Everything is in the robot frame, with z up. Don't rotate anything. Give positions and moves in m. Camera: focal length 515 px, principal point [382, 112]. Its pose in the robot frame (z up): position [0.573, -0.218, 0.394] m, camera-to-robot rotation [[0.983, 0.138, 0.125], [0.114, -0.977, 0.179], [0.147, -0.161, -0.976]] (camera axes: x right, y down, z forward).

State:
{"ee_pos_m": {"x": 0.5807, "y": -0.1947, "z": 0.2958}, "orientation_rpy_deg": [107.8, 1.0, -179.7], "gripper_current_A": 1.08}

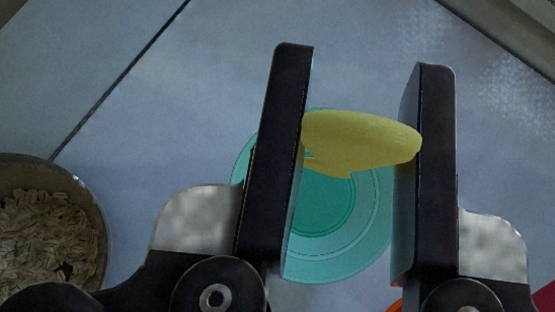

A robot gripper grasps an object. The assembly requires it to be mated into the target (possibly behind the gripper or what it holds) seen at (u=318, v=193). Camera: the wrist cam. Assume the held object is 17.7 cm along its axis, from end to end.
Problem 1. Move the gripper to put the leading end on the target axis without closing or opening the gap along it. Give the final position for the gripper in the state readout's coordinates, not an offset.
{"x": 0.5731, "y": -0.2038, "z": 0.2958}
